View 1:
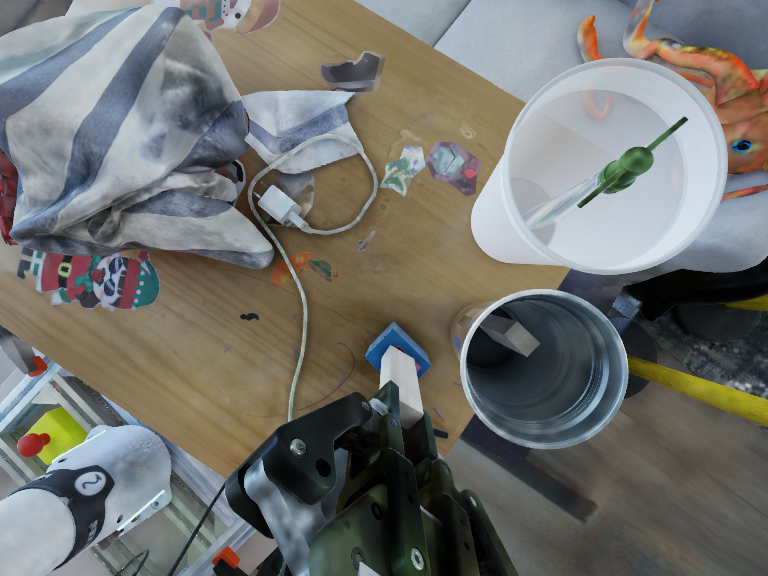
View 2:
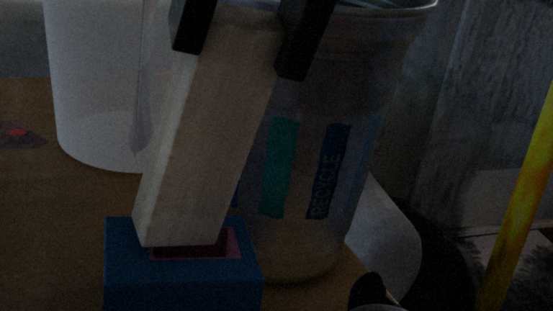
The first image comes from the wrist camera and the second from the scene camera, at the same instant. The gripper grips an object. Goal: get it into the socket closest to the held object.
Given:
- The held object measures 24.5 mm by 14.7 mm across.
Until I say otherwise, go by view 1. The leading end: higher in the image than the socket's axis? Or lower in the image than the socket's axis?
Higher
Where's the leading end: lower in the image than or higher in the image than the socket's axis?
Higher
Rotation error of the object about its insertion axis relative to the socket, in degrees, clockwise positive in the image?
-12
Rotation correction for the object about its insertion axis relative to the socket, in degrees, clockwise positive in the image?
+12
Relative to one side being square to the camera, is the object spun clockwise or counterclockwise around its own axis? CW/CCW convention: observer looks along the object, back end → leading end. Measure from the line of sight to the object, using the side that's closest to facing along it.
Clockwise
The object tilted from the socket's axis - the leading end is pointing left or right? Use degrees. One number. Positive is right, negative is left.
-2
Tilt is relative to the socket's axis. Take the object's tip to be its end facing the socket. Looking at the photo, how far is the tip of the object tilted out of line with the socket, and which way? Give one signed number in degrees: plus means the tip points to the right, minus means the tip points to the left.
-2°
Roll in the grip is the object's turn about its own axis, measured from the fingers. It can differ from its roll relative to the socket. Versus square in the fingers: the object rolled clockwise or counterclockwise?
Counterclockwise
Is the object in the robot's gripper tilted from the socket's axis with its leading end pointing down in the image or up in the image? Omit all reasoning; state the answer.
Up
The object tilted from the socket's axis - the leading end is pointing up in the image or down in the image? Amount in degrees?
12 deg up
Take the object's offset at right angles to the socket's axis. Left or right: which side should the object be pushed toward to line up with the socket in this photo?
right
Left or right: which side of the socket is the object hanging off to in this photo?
left
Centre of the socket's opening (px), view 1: (402, 363)
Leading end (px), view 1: (397, 358)
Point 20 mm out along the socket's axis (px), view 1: (403, 370)
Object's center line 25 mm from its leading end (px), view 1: (398, 372)
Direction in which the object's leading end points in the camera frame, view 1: [0.02, -0.22, 0.98]
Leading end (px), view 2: (173, 230)
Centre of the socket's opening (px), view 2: (193, 242)
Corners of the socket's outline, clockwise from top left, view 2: (151, 228), (228, 227), (237, 256), (153, 258)
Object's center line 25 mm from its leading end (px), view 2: (193, 168)
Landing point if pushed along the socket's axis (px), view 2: (172, 241)
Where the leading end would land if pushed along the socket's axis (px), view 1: (397, 357)
